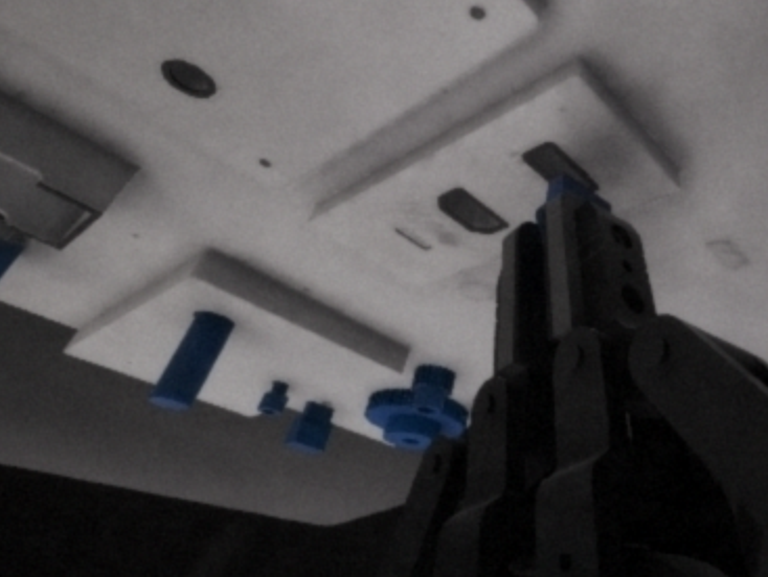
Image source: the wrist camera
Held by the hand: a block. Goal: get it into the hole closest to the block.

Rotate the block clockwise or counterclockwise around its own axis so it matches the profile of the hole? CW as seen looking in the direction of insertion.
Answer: clockwise
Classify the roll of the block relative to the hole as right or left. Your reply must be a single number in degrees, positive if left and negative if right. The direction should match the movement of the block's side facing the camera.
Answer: +11.6
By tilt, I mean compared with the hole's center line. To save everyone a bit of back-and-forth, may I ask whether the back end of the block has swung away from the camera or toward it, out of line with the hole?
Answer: Toward
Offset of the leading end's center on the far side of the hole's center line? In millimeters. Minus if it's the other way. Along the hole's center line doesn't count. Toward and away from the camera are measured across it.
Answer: -0.6
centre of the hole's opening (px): [561, 172]
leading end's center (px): [580, 194]
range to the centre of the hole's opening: 16.0 cm
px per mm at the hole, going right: 3.5
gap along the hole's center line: 7.8 mm
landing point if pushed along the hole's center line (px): [582, 173]
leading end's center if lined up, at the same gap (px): [558, 193]
